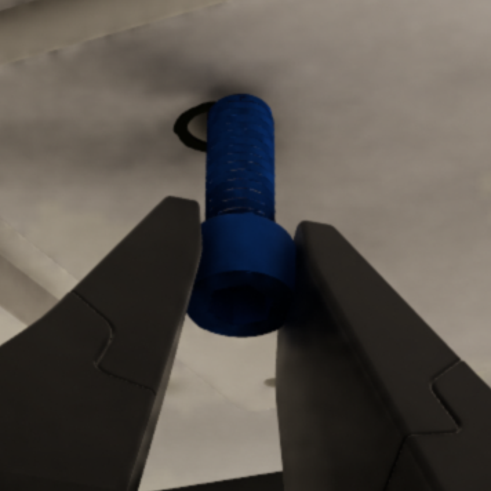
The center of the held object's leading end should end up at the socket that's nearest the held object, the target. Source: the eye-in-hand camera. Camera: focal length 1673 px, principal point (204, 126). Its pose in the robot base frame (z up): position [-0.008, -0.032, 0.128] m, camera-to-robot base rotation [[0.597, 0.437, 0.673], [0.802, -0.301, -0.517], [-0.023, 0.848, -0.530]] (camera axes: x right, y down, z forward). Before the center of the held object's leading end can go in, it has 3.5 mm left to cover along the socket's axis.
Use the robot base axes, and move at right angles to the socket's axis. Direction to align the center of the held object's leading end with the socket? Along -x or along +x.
+x

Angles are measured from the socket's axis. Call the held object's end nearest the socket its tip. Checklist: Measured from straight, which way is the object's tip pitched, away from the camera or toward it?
The tip is pitched 11° away from the camera.

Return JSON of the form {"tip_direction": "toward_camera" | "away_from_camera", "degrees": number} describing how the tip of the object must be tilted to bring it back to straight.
{"tip_direction": "toward_camera", "degrees": 11}

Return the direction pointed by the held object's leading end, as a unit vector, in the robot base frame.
[0.15, -0.12, -0.98]

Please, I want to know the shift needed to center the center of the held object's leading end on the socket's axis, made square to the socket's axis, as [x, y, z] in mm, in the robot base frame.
[5.4, -6.8, 0.0]

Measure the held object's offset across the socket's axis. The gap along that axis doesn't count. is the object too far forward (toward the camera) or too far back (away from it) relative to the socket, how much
too far forward, 8.4 mm

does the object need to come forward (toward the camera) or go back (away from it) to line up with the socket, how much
back, 8.4 mm

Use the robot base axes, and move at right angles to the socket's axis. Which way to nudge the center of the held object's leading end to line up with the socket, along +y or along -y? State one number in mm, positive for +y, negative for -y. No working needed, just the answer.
-6.8

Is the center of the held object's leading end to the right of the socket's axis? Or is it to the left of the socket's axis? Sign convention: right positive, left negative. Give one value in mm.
2.3
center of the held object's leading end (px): (240, 116)
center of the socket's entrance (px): (222, 128)
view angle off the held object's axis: 47°
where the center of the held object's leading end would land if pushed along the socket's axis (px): (240, 92)
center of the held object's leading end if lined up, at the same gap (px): (221, 151)
